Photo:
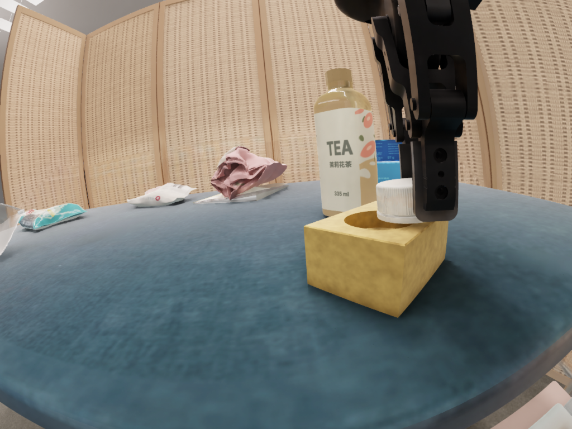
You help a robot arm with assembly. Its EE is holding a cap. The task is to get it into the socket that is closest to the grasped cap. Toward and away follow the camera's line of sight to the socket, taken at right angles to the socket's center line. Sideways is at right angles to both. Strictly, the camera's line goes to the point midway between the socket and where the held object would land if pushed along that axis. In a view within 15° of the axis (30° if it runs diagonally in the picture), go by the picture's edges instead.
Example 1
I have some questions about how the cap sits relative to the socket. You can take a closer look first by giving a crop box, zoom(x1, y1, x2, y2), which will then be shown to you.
zoom(320, 80, 520, 280)
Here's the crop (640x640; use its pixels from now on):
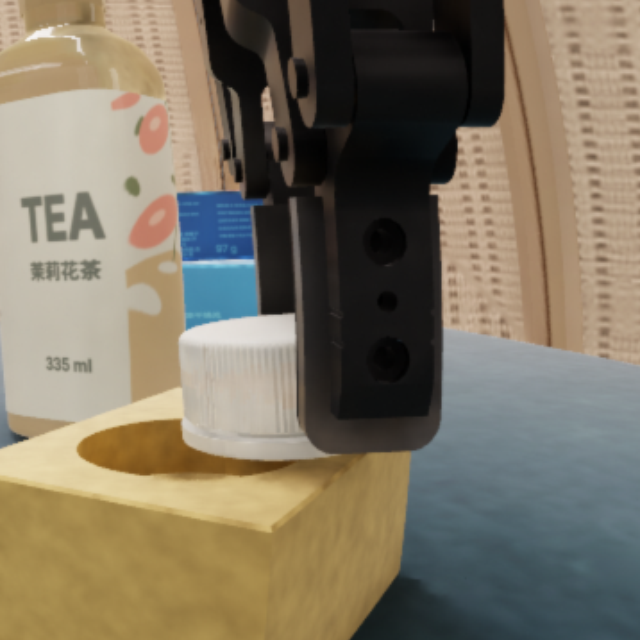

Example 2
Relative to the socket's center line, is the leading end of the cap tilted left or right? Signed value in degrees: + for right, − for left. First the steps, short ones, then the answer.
Leading end at (285, 430)
10 mm back along its center line: (283, 374)
If it were straight, that would be at (286, 374)
The difference has a component of 3.5 px left
At about 5.52 px/mm, that's 3.5 / 5.52 = 0.6 mm
Its top leans asin(0.6 / 10) = 3° that way, so its leading end points right
Answer: 3
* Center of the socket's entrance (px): (192, 444)
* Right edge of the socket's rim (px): (309, 446)
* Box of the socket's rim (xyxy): [76, 418, 308, 479]
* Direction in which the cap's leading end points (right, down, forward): [0.15, 0.97, 0.20]
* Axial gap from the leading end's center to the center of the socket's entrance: 1.5 mm
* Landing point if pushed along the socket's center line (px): (285, 438)
